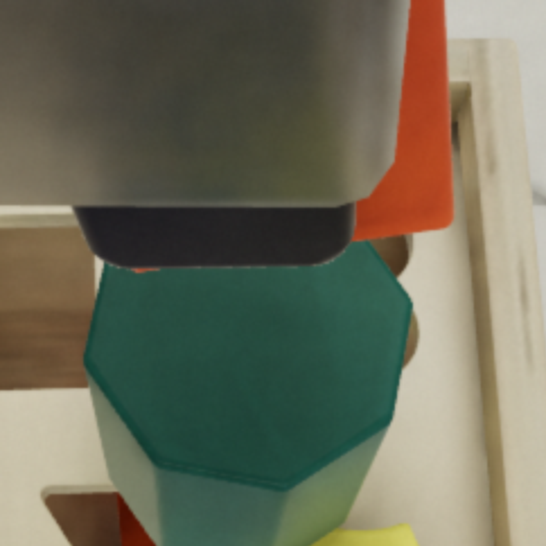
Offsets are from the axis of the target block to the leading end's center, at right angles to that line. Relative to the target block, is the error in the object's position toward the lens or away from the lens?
Away from the lens
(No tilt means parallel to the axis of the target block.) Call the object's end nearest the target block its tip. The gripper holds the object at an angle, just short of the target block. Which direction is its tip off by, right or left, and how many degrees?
Right, 14 degrees
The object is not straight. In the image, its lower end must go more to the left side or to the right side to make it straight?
left
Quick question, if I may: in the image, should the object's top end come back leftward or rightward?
It should come back 14° rightward.
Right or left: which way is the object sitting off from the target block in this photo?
right
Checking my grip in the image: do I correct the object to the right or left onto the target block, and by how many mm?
Left, 2 mm
